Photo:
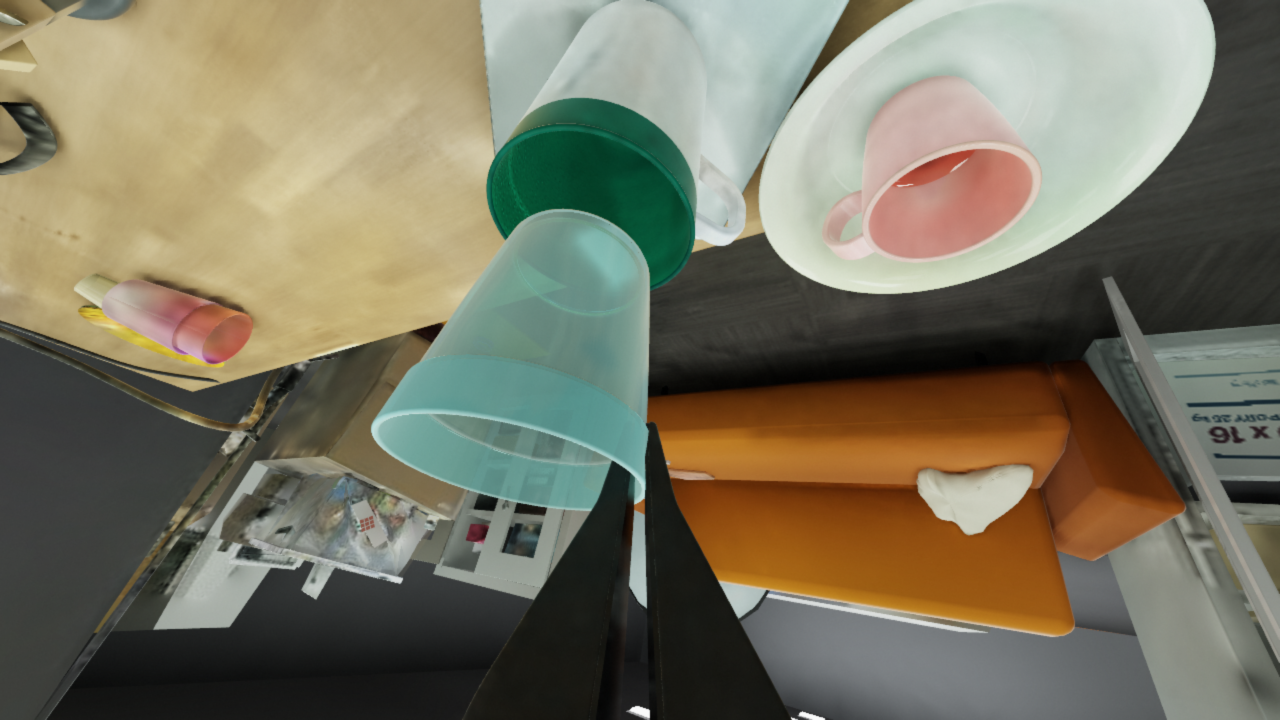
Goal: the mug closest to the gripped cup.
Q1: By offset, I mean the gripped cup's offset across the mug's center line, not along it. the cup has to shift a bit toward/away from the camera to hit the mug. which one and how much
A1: toward, 18 mm
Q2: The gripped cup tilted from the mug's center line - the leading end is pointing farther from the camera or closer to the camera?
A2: farther
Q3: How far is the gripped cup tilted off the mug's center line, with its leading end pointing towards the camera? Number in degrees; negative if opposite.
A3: -4
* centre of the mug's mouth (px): (590, 229)
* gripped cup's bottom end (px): (580, 267)
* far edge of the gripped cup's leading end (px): (566, 308)
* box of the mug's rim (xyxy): [491, 131, 690, 294]
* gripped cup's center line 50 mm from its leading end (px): (545, 374)
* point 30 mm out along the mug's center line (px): (569, 294)
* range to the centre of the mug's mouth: 15.5 cm
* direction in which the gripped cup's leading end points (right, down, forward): [0.14, -0.82, 0.55]
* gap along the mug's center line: 3 mm
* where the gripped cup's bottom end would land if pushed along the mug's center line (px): (582, 261)
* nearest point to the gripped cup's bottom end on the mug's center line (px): (588, 236)
